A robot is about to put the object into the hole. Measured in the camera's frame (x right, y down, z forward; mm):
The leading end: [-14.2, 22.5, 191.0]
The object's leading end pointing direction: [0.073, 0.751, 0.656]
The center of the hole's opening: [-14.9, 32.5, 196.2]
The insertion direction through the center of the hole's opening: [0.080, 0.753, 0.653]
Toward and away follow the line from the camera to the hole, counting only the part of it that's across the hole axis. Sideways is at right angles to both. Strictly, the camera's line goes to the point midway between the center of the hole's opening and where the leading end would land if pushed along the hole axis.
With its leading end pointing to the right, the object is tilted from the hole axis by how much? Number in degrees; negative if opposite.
0
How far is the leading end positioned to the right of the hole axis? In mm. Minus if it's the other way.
2
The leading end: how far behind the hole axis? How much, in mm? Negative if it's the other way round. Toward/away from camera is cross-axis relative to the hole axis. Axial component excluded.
2
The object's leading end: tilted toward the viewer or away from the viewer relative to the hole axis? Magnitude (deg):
0°
